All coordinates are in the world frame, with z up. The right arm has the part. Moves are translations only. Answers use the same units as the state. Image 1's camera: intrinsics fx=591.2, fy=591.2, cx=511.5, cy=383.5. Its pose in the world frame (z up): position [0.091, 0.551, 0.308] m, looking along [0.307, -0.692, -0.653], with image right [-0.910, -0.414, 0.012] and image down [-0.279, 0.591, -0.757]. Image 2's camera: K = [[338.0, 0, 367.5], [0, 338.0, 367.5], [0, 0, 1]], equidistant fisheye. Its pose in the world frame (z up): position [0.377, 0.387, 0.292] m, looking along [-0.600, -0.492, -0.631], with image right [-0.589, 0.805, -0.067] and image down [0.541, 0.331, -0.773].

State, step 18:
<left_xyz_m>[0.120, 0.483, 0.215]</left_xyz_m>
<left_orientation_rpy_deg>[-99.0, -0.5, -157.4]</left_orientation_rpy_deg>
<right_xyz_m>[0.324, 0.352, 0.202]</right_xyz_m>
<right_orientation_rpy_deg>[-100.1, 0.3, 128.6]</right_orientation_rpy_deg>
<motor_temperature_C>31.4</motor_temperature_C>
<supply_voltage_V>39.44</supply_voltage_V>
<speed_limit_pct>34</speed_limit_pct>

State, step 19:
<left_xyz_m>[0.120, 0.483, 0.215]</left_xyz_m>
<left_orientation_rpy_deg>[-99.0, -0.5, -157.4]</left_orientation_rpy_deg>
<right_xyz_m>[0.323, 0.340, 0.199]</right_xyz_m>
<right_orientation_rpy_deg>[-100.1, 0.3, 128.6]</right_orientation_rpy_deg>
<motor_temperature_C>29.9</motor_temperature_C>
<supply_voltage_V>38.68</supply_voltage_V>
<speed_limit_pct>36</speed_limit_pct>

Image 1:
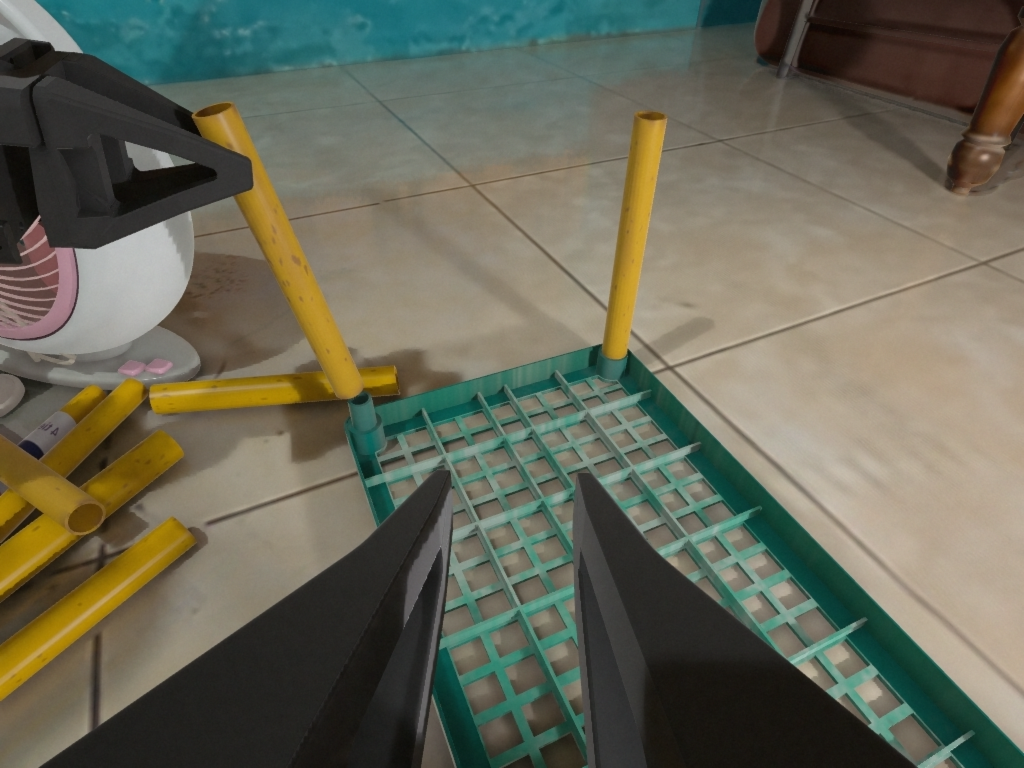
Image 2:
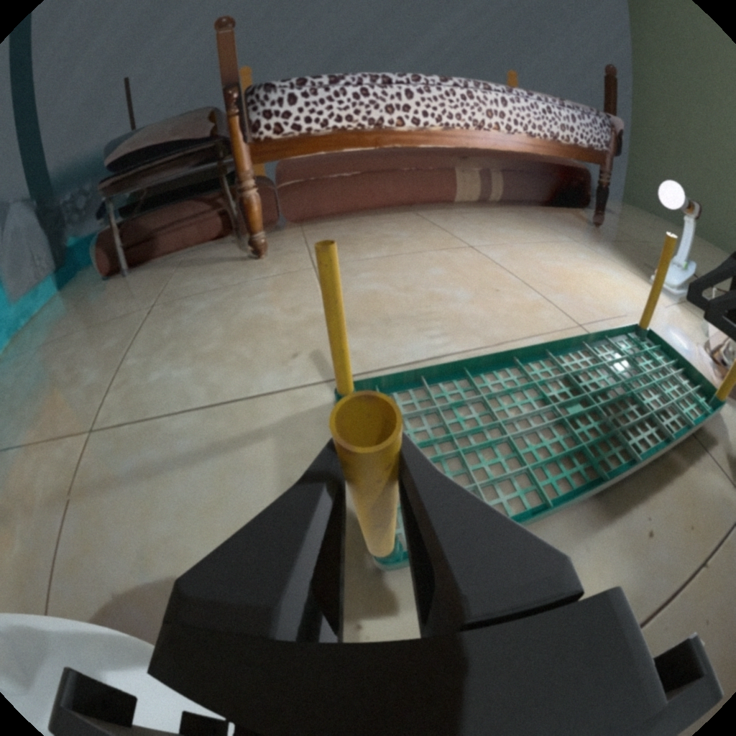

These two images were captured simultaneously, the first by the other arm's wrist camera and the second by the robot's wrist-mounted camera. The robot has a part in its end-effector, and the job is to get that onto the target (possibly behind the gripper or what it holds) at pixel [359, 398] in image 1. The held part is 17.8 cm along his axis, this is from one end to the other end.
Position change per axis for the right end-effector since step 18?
[-0.001, -0.012, -0.003]

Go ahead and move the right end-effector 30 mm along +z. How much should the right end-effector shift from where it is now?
[0.000, 0.000, 0.030]

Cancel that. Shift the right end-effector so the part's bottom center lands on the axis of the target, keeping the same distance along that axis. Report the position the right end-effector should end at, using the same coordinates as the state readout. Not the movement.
[0.315, 0.341, 0.199]
